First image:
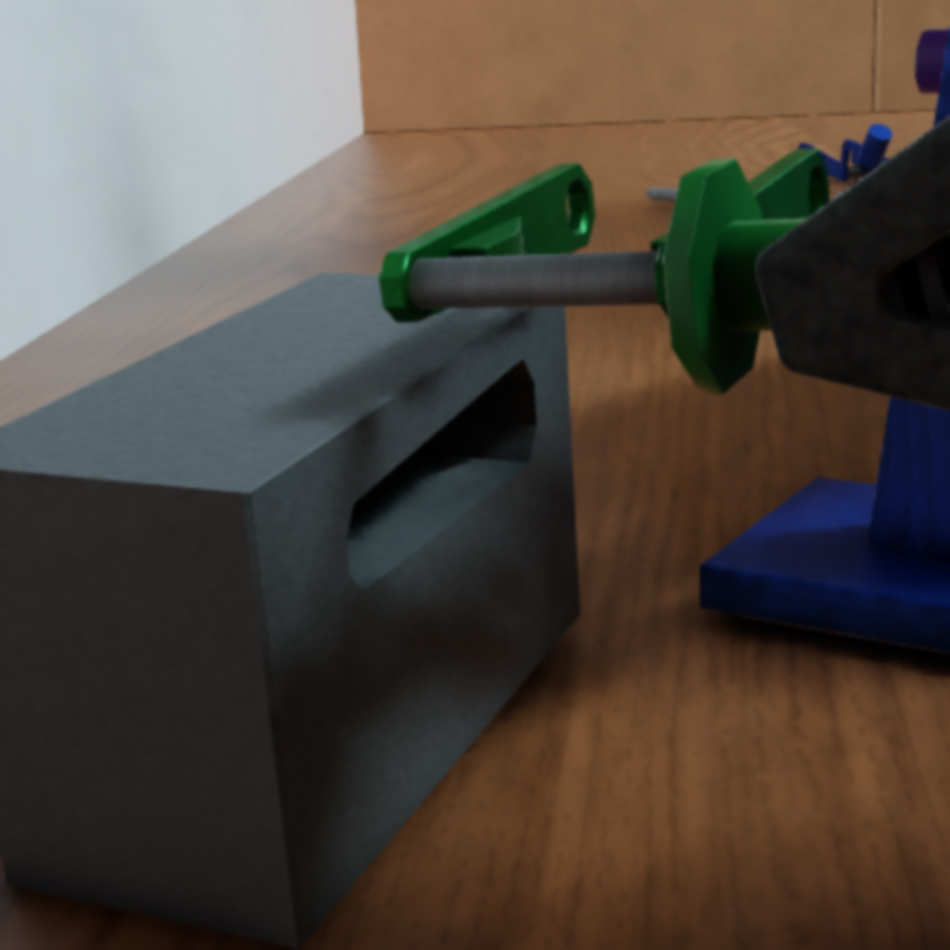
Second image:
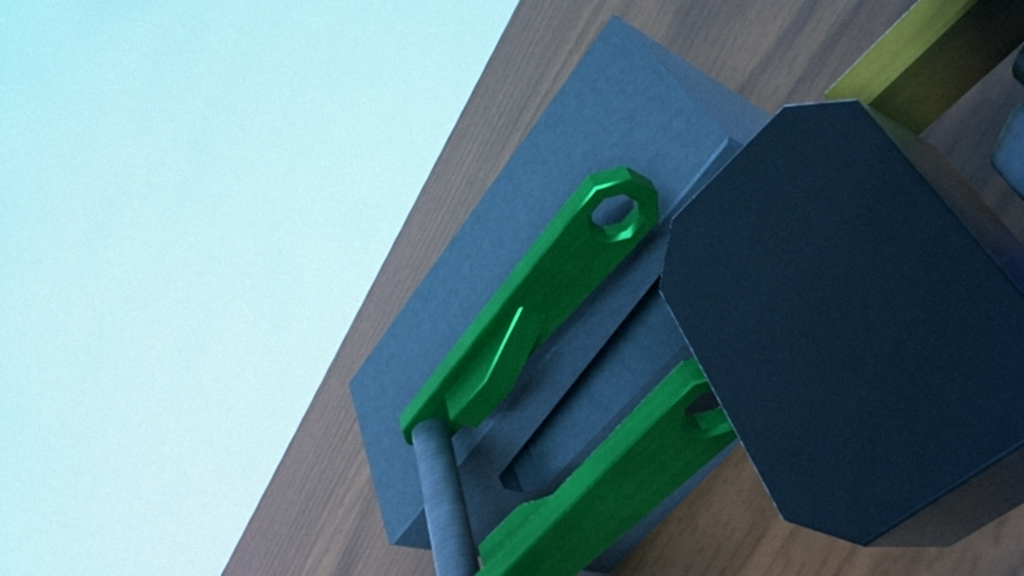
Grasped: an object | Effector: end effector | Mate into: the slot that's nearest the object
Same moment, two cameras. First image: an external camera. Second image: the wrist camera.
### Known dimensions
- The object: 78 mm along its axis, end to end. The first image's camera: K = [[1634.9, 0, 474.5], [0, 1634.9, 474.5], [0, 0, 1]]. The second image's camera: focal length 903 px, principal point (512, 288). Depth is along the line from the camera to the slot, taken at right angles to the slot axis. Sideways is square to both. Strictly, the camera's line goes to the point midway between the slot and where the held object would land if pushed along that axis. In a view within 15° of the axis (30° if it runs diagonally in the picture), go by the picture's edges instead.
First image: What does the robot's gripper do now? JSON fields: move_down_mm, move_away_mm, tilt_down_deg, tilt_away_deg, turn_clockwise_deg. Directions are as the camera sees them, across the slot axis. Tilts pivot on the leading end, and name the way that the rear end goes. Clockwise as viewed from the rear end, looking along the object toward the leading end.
{"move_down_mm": 36.3, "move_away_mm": 1.1, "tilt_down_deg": 3, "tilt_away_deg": 4, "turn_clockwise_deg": 0}
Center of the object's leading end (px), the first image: (486, 241)
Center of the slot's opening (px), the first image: (452, 471)
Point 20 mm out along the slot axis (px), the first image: (570, 481)
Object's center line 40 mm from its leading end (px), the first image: (732, 232)
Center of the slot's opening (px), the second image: (613, 379)
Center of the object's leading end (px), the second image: (514, 313)
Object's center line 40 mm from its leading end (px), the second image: (576, 502)
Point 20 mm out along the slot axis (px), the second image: (654, 453)
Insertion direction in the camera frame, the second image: [-0.31, -0.63, 0.71]
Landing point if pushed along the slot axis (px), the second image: (507, 298)
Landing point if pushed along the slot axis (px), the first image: (462, 240)
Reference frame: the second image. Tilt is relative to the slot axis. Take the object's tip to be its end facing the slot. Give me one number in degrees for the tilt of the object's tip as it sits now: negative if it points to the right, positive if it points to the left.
-5.1°
